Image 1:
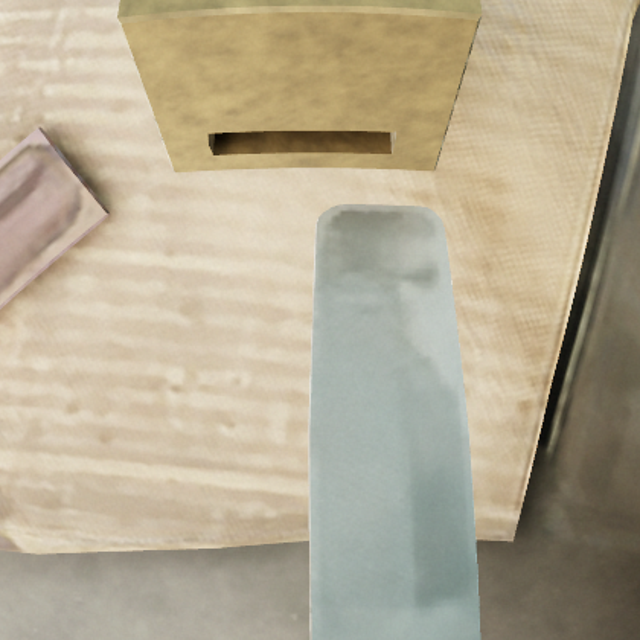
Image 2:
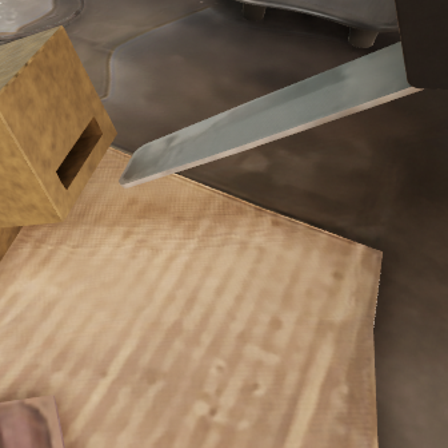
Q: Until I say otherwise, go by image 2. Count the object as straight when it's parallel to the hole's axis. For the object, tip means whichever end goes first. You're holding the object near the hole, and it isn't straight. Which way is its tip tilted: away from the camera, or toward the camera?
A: away

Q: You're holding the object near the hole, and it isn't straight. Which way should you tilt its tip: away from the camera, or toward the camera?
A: toward

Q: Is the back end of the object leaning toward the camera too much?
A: Yes

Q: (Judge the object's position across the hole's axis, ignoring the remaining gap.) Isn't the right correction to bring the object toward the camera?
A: Yes

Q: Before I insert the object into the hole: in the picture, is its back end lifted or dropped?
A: Lifted

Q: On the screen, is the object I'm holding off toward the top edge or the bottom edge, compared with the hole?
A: bottom
